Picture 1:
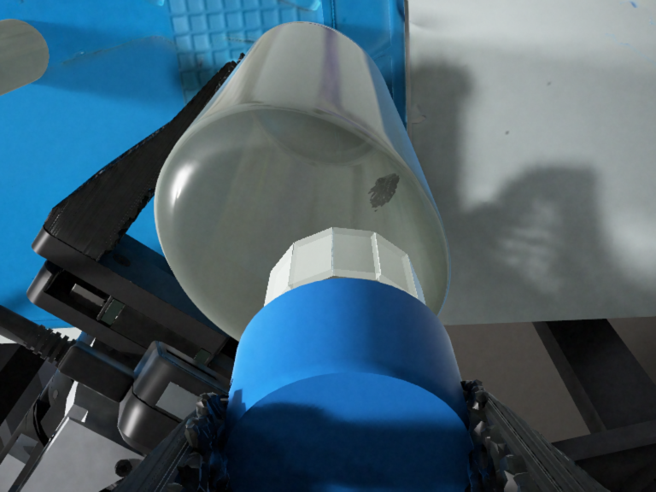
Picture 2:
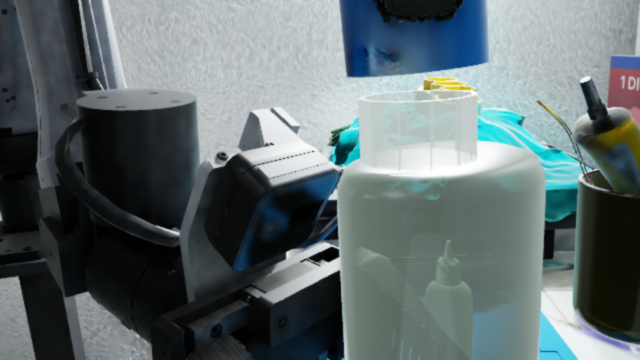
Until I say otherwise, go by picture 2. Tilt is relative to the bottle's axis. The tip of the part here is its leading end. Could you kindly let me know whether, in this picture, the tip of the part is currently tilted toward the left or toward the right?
The tip is tilted toward the right.
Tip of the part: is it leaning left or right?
Right.
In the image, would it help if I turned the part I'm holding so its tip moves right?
No
